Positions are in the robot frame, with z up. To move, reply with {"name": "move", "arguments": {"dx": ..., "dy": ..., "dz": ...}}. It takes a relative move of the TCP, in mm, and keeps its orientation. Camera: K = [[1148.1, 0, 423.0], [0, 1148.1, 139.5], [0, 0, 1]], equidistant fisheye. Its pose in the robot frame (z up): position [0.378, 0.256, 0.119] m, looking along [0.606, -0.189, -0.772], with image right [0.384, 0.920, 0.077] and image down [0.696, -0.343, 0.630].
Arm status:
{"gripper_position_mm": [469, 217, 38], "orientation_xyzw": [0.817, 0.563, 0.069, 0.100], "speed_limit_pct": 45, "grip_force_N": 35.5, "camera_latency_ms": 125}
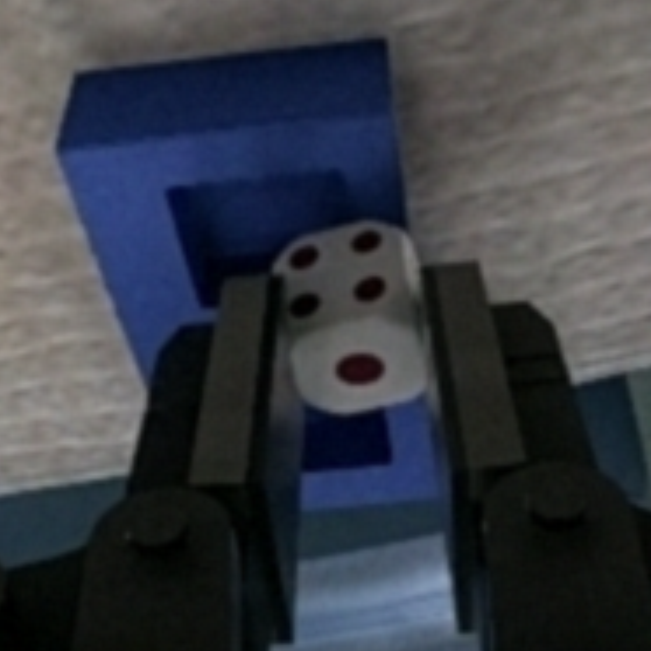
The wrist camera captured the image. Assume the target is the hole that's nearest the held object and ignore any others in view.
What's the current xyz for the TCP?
[469, 217, 38]
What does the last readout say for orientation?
[0.817, 0.563, 0.069, 0.100]
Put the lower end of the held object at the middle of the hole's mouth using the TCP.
{"name": "move", "arguments": {"dx": -7, "dy": -9, "dz": -3}}
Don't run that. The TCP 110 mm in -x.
{"name": "move", "arguments": {"dx": -110, "dy": 0, "dz": 0}}
